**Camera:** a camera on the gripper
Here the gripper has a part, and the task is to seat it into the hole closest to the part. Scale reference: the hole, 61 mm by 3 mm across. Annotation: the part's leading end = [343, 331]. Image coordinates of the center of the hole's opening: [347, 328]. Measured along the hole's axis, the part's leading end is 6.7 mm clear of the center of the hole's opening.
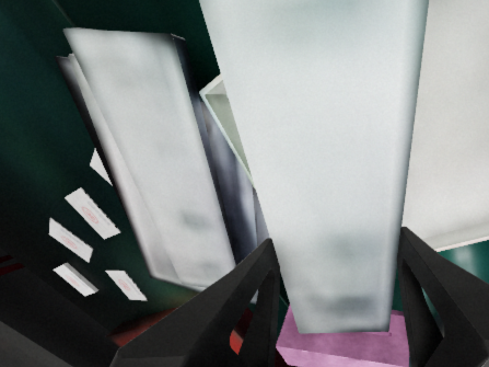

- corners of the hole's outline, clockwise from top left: [306, 320], [391, 332], [391, 336], [305, 324]
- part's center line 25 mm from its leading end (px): [341, 305]
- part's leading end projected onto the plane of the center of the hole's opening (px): [344, 335]
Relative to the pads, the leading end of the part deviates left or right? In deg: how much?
0 deg
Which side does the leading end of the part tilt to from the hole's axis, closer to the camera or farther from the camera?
closer
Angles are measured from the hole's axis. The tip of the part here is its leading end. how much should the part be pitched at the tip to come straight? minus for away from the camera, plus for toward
-13°
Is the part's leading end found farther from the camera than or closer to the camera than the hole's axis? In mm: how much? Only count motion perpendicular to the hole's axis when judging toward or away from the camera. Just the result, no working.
5 mm closer
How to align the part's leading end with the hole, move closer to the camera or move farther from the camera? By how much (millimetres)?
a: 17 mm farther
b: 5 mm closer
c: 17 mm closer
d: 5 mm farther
d
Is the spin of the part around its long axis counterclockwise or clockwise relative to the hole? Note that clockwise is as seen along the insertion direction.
counterclockwise
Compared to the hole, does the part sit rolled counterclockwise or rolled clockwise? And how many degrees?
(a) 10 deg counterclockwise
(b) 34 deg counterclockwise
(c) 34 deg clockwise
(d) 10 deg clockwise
a
